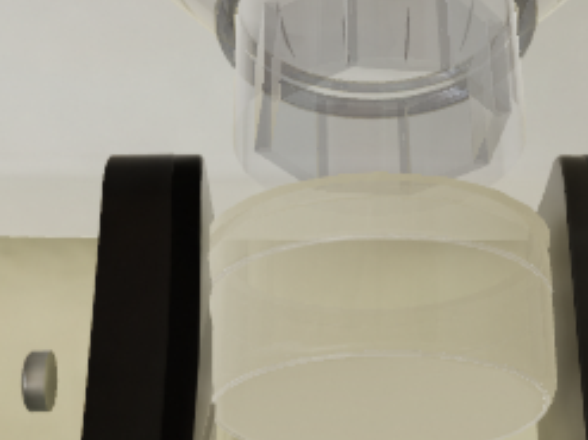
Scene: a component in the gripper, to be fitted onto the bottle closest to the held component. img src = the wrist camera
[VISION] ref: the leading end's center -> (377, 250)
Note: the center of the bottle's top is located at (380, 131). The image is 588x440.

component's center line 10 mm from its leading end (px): (379, 371)
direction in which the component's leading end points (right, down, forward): [-0.03, -0.88, 0.47]
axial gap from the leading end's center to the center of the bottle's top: 12 mm
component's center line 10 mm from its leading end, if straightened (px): (381, 367)
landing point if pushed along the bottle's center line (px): (373, 127)
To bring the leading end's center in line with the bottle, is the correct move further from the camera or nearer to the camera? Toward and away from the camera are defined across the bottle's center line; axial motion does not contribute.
further
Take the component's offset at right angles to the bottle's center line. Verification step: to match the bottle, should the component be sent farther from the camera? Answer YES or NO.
YES
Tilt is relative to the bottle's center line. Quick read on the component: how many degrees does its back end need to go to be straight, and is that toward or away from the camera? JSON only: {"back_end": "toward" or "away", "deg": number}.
{"back_end": "toward", "deg": 4}
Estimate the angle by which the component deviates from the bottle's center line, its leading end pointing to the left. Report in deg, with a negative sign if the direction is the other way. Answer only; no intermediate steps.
-1
